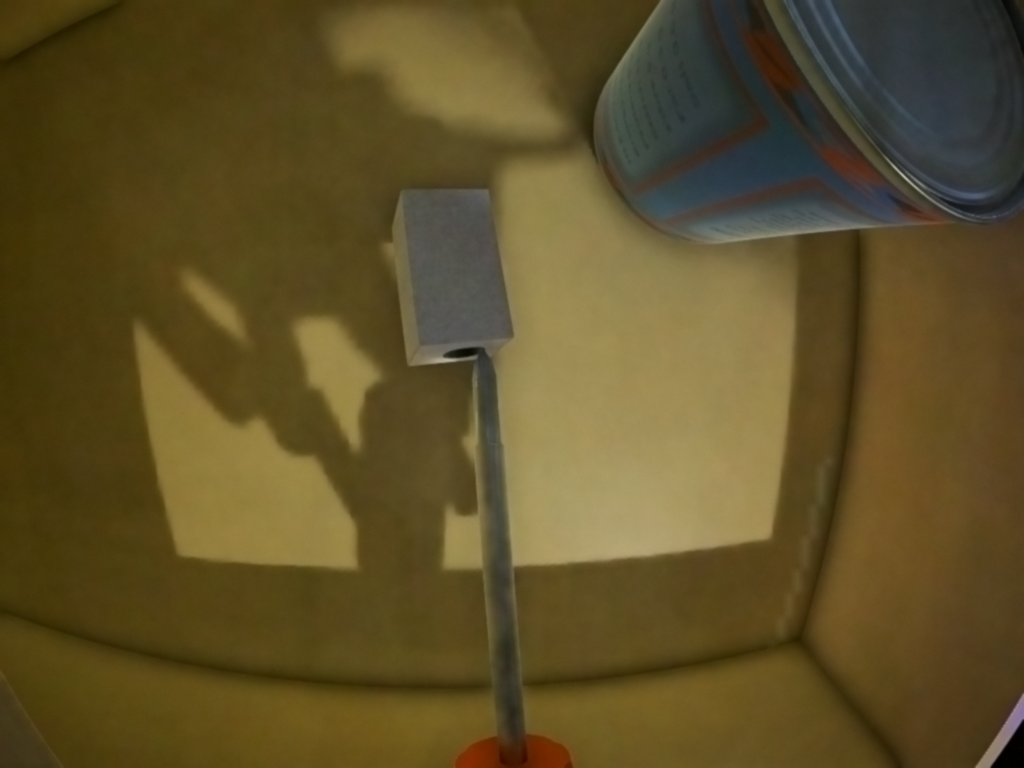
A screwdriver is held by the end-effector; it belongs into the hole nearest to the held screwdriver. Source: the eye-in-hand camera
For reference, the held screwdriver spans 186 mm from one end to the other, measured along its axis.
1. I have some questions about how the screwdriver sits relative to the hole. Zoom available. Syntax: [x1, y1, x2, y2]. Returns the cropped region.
[420, 320, 570, 470]
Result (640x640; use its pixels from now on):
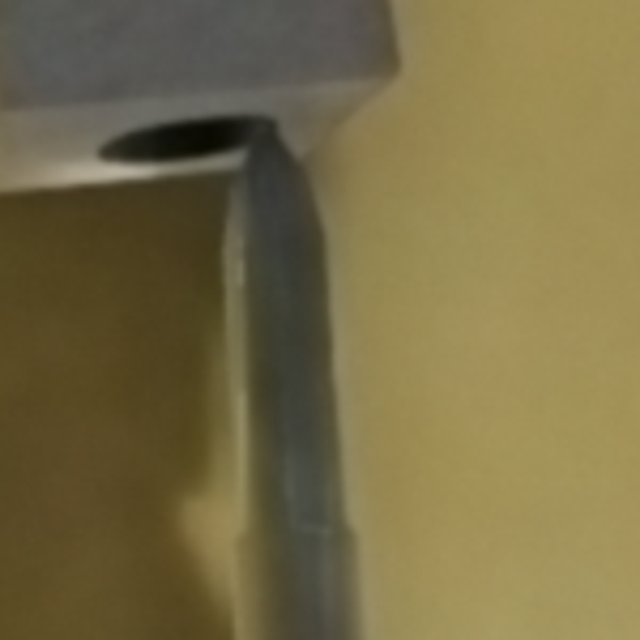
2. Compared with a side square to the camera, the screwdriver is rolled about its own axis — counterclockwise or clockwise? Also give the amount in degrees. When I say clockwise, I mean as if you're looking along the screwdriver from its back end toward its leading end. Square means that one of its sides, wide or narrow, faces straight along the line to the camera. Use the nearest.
Clockwise, 18°
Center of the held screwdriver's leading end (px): (267, 134)
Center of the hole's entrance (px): (188, 140)
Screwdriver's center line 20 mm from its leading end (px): (291, 504)
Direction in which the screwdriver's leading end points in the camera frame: [-0.07, -0.98, 0.17]
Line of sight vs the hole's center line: 78°
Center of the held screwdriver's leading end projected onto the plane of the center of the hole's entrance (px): (266, 130)
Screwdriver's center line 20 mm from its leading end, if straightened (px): (327, 501)
